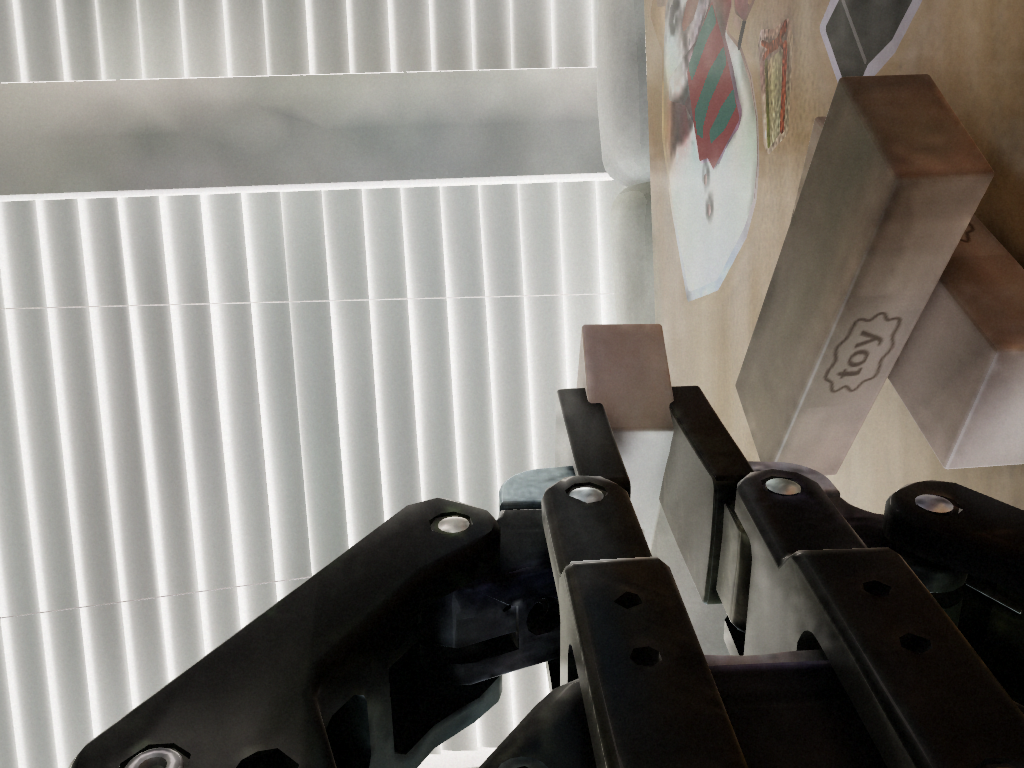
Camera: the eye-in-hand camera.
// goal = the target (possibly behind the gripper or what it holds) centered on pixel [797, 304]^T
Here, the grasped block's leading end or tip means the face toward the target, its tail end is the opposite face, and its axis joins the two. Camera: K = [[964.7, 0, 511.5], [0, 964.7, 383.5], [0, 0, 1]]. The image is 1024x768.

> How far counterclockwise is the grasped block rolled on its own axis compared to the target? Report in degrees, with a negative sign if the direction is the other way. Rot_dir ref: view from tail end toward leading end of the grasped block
1
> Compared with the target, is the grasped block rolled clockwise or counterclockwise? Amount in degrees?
counterclockwise, 1°
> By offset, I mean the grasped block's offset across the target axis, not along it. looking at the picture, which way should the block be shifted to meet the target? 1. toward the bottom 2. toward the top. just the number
2
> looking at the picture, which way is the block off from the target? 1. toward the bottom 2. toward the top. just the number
1
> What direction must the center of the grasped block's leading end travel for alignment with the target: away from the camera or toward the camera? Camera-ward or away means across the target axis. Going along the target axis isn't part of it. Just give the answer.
toward
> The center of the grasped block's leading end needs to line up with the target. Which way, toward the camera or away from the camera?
toward
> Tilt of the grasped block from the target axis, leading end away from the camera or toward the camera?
toward
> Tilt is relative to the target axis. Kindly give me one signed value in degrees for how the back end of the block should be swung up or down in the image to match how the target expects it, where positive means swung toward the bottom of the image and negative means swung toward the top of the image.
+3°
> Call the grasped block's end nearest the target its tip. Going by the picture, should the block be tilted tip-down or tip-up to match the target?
tip-up
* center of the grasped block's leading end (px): (646, 493)
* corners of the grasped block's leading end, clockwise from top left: (662, 322), (679, 429), (634, 631), (624, 536)
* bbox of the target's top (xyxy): [732, 71, 897, 483]
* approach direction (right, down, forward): [0.99, -0.06, 0.09]
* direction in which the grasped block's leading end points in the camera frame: [1.00, -0.01, 0.01]
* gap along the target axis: 21.7 mm
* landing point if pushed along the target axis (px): (750, 486)
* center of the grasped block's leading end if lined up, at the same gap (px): (675, 310)
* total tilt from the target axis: 5°
